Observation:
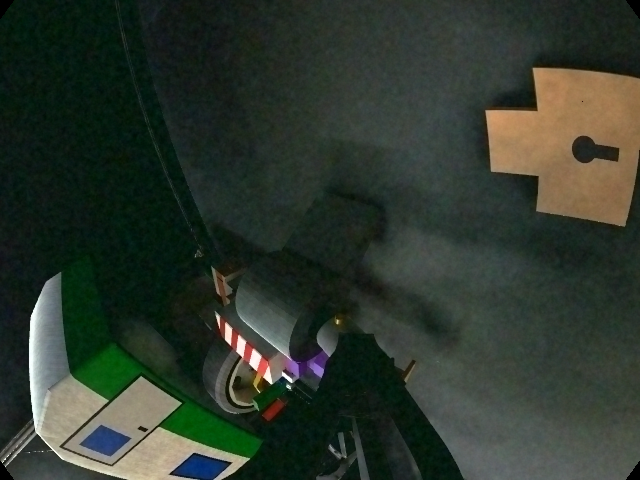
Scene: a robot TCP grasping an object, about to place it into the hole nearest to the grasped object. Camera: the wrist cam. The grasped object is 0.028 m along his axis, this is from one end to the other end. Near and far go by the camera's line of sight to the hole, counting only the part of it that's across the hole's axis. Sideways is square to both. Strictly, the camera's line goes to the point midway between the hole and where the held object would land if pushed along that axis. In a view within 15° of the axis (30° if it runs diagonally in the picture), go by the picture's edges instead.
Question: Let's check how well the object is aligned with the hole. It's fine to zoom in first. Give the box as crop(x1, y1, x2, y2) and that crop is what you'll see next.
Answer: crop(290, 270, 390, 370)
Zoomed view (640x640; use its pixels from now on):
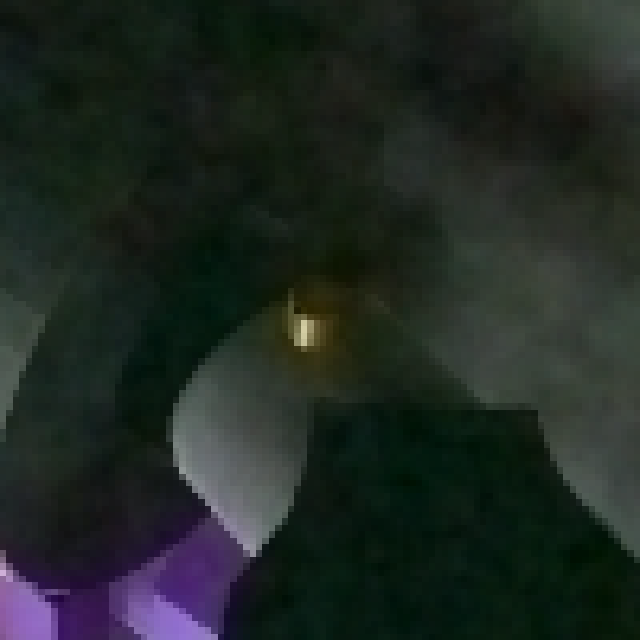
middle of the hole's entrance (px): (209, 342)
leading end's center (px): (270, 375)
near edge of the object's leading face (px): (215, 337)
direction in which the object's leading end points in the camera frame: [-0.56, -0.46, 0.69]
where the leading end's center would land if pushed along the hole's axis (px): (210, 338)

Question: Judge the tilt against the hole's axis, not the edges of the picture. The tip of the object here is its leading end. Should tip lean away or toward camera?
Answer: toward

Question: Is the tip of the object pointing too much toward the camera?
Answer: No

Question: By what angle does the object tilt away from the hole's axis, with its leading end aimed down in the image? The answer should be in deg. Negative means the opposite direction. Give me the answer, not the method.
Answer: -15

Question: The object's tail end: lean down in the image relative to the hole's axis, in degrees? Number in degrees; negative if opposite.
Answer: 15

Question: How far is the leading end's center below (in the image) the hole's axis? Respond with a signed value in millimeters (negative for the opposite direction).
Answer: -0.3
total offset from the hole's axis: 0.3 mm
